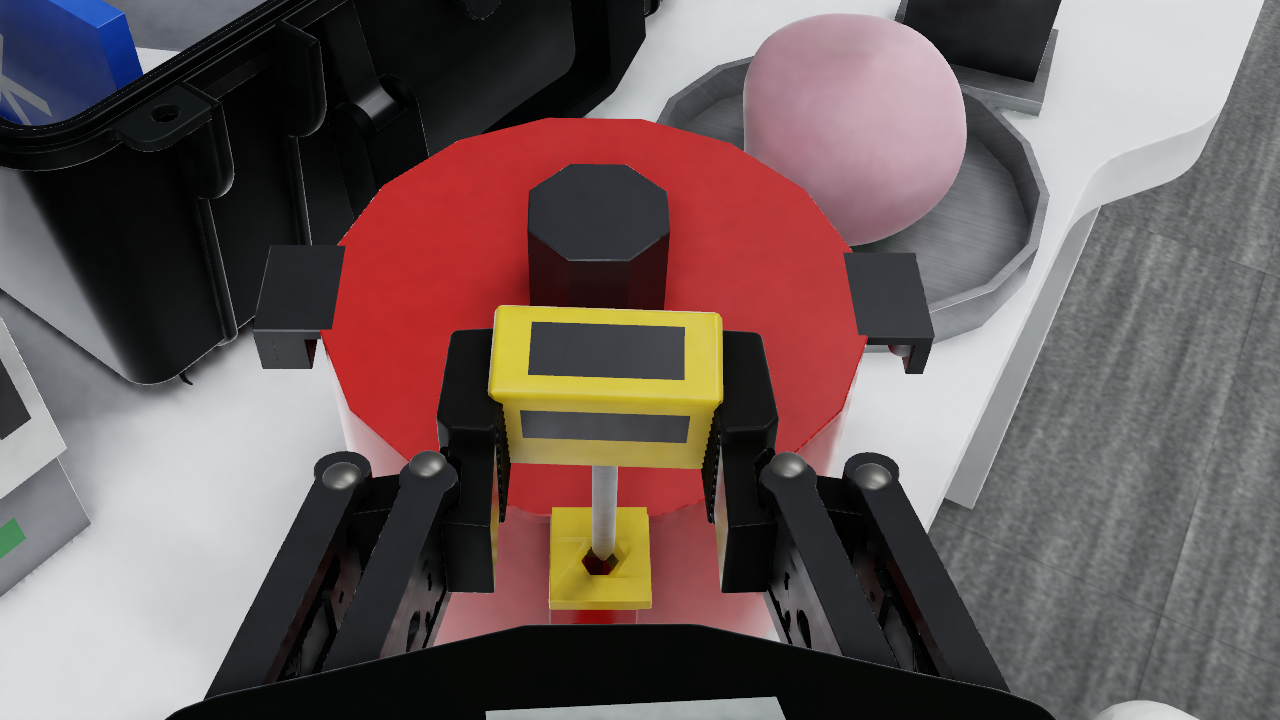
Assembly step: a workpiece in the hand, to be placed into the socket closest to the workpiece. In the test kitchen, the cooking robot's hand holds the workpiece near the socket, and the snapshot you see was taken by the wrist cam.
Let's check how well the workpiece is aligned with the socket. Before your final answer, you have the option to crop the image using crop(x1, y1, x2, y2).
crop(500, 460, 680, 640)
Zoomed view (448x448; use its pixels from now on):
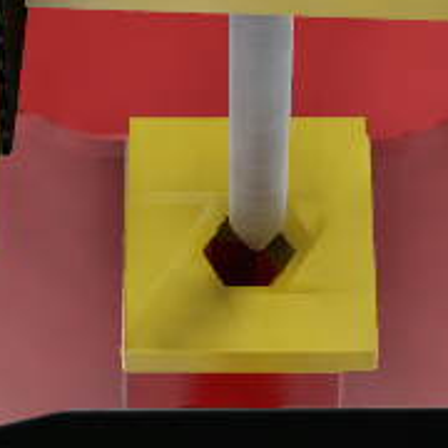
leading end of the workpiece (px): (256, 241)
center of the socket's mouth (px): (248, 242)
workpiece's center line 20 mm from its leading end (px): (259, 131)
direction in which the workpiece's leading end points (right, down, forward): [-0.03, 0.50, 0.87]
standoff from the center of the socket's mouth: 1.5 mm
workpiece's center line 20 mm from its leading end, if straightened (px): (262, 82)
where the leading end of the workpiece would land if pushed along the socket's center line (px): (256, 252)
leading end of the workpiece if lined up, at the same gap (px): (249, 230)
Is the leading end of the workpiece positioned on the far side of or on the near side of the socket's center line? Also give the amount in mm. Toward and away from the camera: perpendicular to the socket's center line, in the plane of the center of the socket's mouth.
0.9 mm to the near side
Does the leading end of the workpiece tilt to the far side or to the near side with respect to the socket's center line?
far side
